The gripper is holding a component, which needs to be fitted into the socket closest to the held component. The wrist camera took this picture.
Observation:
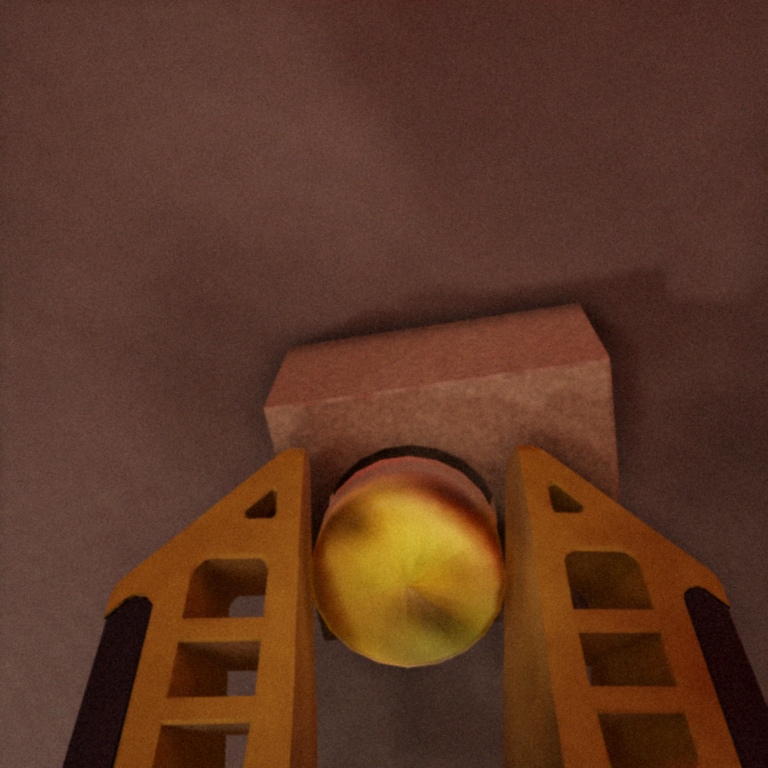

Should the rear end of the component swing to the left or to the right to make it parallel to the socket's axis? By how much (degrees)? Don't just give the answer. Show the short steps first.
Leading end at (409, 539)
10 mm back along its center line: (408, 565)
If it were straight, that would be at (408, 575)
The difference has a component of 0.5 px to the left
At about 6.1 px/mm, that's 0.5 / 6.1 = 0.1 mm
Its rear end leans asin(0.1 / 10) = 1° that way, so its leading end points to the right
=> 1 deg right
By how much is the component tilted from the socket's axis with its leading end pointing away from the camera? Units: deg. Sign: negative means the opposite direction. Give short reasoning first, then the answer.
Leading end at (409, 539)
10 mm back along its center line: (408, 565)
If it were straight, that would be at (408, 575)
The difference has a component of 8.8 px nearer to the camera
At about 5.02 px/mm, that's 8.8 / 5.02 = 1.8 mm
Its rear end leans asin(1.8 / 10) = 10° that way, so its leading end points further from the camera
=> 10
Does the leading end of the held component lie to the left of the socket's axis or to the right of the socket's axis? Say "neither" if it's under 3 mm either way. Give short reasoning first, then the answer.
Leading end at (409, 539), socket at (411, 520)
Gap along the axis ≈ 10.4 mm
Pushed straight in, it lands at (410, 507)
Its miss has a component of 1.8 px to the left
Scale that way ≈ 5.32 px/mm
Offset = 1.8 / 5.32 = 0.3 mm
=> neither
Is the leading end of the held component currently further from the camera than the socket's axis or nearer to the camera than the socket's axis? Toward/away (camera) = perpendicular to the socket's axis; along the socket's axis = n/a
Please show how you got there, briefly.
Leading end at (409, 539), socket at (411, 520)
Gap along the axis ≈ 10.4 mm
Pushed straight in, it lands at (410, 507)
Its miss has a component of 12.2 px nearer to the camera
Scale that way ≈ 4.52 px/mm
Offset = 12.2 / 4.52 = 2.7 mm
=> nearer
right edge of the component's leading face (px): (498, 543)
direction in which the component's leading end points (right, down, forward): [0.05, -0.23, 0.97]
